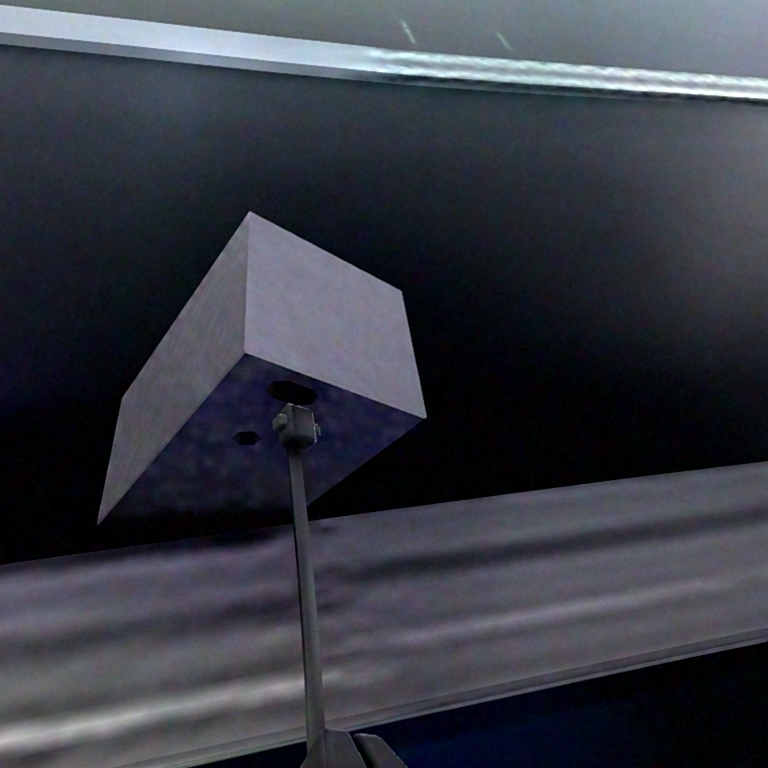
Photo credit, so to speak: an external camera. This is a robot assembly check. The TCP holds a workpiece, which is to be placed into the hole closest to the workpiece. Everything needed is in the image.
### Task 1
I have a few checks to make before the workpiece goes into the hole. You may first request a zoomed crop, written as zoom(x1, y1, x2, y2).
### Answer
zoom(160, 340, 390, 570)
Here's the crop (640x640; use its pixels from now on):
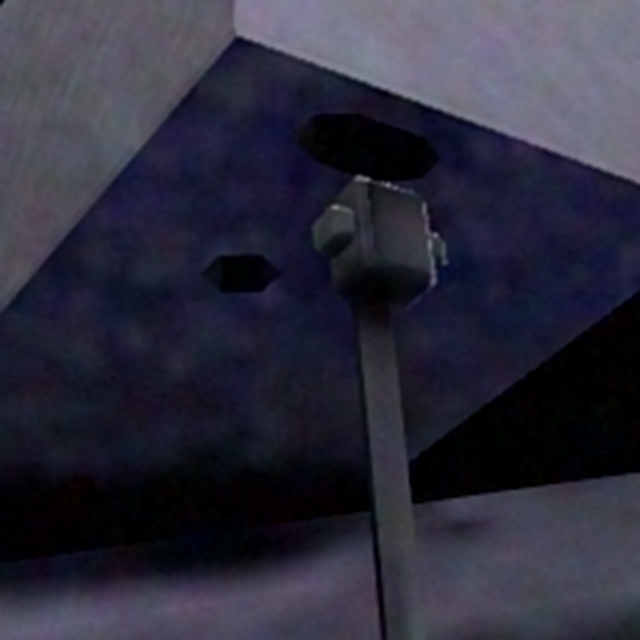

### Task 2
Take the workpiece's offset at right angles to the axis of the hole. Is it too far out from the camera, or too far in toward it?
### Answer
Too far in toward the camera, 1 mm.

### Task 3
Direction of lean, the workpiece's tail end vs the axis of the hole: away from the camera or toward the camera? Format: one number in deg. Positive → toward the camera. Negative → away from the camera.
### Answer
4

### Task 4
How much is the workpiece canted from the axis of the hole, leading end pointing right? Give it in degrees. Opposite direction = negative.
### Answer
-1
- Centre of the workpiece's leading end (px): [375, 196]
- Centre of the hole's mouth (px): [367, 149]
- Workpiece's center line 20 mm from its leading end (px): [388, 407]
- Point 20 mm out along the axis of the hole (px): [372, 357]
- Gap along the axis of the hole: 0.6 cm
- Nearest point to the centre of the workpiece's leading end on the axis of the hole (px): [368, 206]
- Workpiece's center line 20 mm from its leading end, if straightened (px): [381, 417]
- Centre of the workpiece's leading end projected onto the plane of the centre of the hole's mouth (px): [373, 139]
